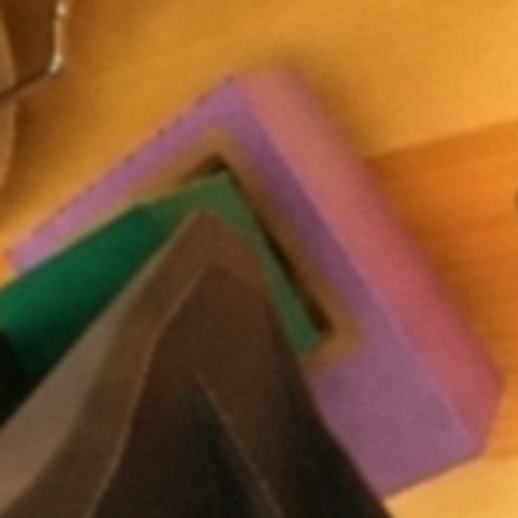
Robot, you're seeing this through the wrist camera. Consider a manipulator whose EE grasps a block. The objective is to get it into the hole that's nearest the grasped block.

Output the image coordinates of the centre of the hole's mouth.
(196, 296)
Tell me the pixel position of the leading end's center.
(197, 294)
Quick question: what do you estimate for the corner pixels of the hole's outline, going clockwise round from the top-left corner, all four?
(69, 260), (217, 150), (339, 335), (177, 429)
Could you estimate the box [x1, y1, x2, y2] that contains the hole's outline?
[69, 150, 339, 429]
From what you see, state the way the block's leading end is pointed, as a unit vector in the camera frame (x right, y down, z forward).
[0.41, -0.22, 0.89]
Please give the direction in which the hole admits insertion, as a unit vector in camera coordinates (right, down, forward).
[0.41, -0.21, 0.89]
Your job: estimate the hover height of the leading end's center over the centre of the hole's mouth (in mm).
8 mm
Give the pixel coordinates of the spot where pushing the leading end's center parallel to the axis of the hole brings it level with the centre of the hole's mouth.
(217, 282)
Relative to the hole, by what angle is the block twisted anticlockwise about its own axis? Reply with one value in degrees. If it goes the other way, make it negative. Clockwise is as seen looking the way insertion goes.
-5
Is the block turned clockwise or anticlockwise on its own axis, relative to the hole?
clockwise
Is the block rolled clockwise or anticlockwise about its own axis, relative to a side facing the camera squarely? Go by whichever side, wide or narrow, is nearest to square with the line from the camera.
clockwise
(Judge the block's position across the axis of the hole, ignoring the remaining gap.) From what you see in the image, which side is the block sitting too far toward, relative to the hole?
The right
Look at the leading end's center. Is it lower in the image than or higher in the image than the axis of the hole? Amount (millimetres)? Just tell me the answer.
higher, 3 mm
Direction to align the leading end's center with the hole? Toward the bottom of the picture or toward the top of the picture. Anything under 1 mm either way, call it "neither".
down
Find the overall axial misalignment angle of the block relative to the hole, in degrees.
1 degree
